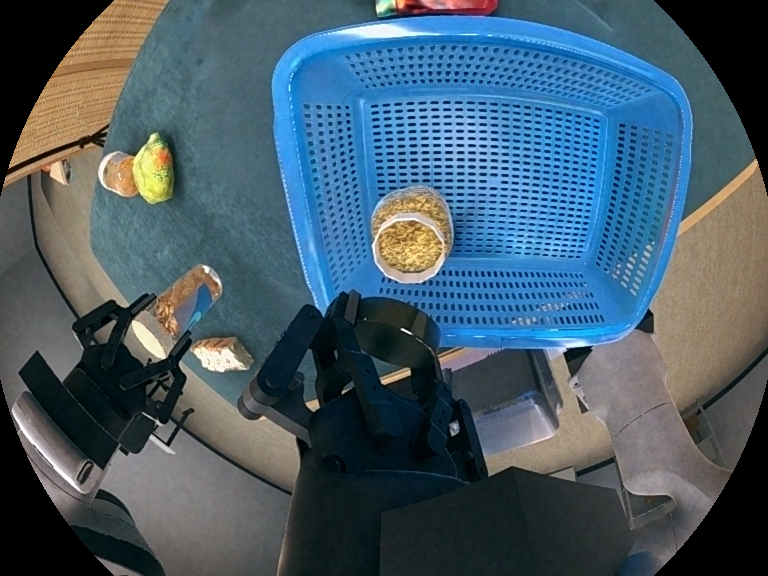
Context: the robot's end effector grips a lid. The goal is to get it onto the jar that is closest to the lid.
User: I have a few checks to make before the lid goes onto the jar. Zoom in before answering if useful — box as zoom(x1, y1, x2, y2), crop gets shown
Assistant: zoom(290, 150, 500, 360)
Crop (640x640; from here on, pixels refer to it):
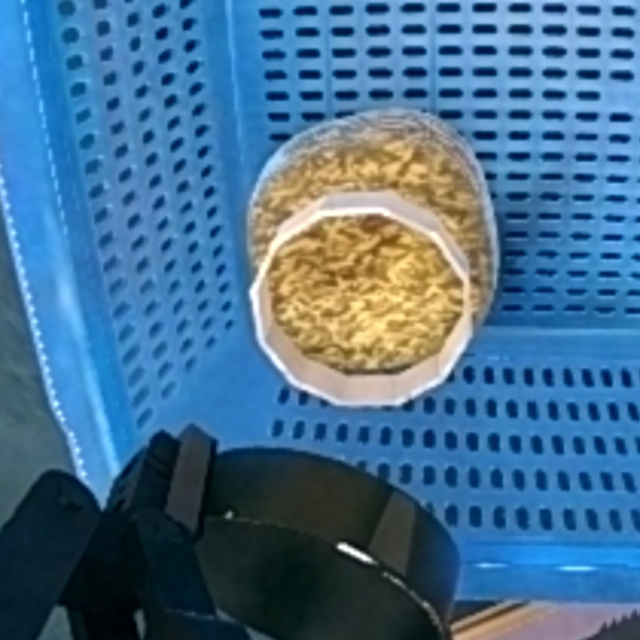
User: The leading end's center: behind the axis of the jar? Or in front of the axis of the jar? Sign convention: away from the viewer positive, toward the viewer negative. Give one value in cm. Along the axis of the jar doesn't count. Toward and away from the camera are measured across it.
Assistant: +3.0
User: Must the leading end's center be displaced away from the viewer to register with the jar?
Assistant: No
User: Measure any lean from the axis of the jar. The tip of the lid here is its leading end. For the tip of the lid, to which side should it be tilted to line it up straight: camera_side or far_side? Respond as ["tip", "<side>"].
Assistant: ["tip", "far_side"]
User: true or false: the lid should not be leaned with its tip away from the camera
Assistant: false
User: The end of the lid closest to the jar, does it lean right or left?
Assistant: It leans right.
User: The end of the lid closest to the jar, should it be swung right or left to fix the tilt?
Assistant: It should be swung left.
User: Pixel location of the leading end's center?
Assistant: (325, 532)
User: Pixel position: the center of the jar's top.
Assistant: (361, 313)
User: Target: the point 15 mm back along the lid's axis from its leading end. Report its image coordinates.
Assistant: (302, 590)
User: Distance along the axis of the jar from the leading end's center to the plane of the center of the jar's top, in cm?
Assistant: 5.1 cm
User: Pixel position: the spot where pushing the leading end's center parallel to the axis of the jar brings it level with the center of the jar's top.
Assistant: (348, 412)
